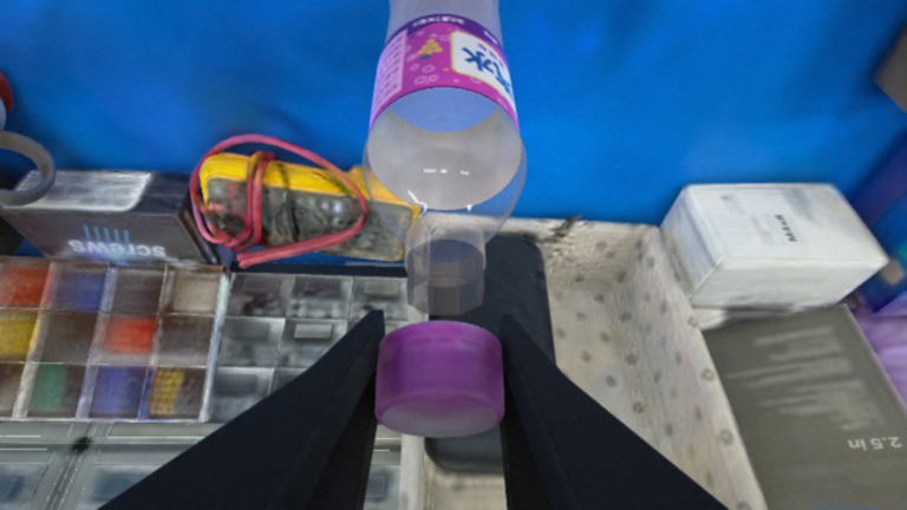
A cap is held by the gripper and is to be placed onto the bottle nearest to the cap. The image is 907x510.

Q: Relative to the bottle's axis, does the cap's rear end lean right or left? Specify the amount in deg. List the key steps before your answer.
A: Leading end at x=440, y=350
10 mm back along its center line: x=440, y=389
If it were straight, that would be at x=440, y=389
The difference has a component of 0.2 px left
At about 4.29 px/mm, that's 0.2 / 4.29 = 0.0 mm
Its rear end leans asin(0.0 / 10) = 0° that way
Final answer: 0°

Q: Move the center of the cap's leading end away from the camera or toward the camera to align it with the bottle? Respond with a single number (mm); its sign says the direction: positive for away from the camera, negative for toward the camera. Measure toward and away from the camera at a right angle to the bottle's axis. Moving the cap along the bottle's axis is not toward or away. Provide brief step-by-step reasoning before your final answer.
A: Leading end at x=440, y=350, bottle at x=445, y=296
Gap along the axis ≈ 24.5 mm
Pushed straight on, it lands at x=440, y=269
Its miss has a component of 27.2 px toward the camera
Scale that way ≈ 1.89 px/mm
Offset = 27.2 / 1.89 = 14.4 mm
Final answer: 14.4

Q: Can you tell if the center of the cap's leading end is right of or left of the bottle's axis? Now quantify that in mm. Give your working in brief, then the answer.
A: Leading end at x=440, y=350, bottle at x=445, y=296
Gap along the axis ≈ 24.5 mm
Pushed straight on, it lands at x=440, y=269
Its miss has a component of 5.1 px left
Scale that way ≈ 3.44 px/mm
Offset = 5.1 / 3.44 = 1.5 mm
Final answer: 1.5 mm left
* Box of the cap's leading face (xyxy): [378, 319, 501, 375]
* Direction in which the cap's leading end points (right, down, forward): [-0.01, -0.79, 0.61]
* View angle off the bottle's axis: 58°
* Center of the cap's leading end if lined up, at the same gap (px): x=446, y=373
